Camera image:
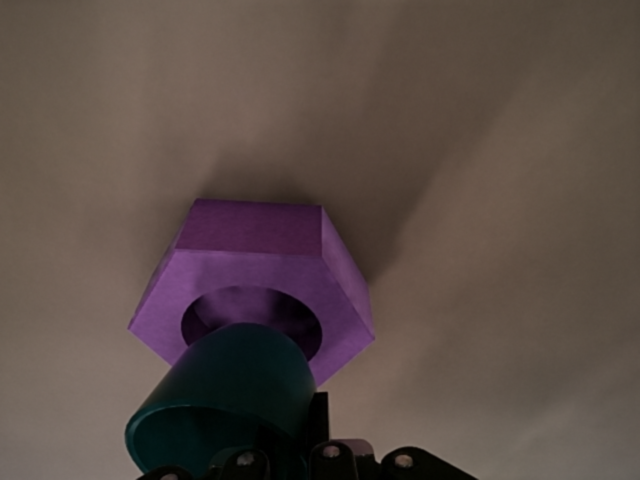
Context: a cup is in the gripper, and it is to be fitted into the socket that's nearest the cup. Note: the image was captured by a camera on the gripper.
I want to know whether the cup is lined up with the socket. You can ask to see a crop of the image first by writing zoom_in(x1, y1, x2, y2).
zoom_in(90, 160, 410, 480)
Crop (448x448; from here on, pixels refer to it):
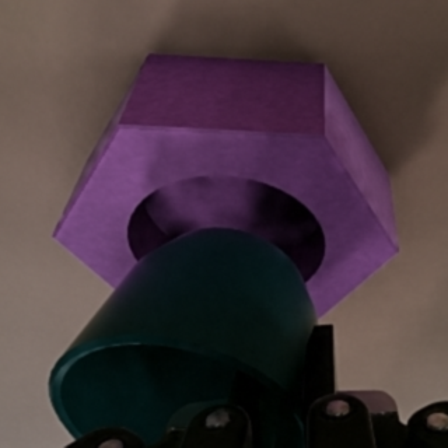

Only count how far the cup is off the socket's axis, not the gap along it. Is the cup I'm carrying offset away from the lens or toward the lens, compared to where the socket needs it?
It's offset away from the lens.

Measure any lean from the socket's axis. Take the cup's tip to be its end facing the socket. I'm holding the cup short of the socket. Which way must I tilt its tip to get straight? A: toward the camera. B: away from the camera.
A

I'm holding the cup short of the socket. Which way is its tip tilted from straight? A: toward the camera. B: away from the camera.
B

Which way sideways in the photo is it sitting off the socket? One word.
right

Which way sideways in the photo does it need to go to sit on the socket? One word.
left

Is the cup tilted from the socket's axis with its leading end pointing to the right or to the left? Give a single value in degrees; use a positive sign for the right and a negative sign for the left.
9

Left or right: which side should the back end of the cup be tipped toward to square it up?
Right
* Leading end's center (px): (232, 282)
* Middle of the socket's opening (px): (227, 246)
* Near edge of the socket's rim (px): (237, 176)
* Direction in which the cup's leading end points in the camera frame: [0.14, -0.52, 0.84]
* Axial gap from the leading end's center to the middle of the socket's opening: 6 mm
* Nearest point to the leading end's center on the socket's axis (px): (224, 261)
